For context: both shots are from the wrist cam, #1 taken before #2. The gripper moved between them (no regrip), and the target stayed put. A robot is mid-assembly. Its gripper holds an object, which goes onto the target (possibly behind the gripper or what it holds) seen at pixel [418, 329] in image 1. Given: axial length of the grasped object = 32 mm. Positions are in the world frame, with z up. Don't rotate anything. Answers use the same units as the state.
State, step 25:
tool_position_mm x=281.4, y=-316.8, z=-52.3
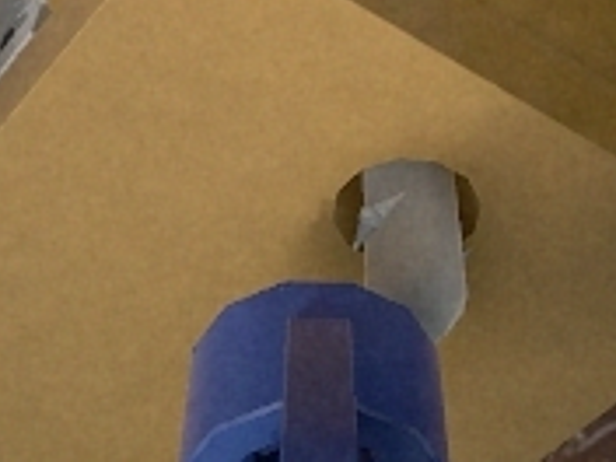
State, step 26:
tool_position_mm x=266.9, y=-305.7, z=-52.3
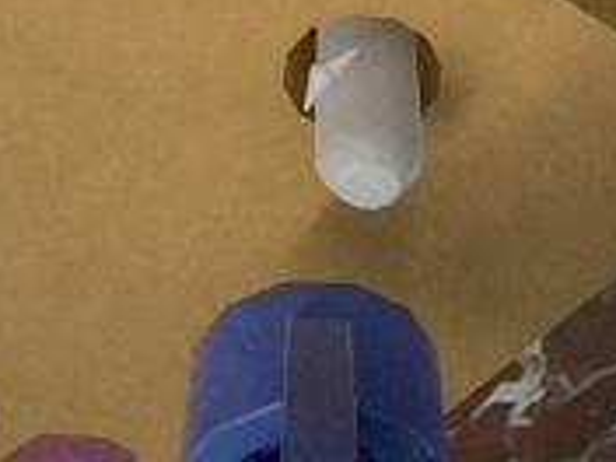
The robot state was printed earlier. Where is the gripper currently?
x=266.9, y=-305.7, z=-52.3
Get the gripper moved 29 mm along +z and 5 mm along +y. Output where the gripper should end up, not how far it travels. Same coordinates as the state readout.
x=266.9, y=-300.7, z=-23.3
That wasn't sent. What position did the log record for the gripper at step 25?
x=281.4, y=-316.8, z=-52.3
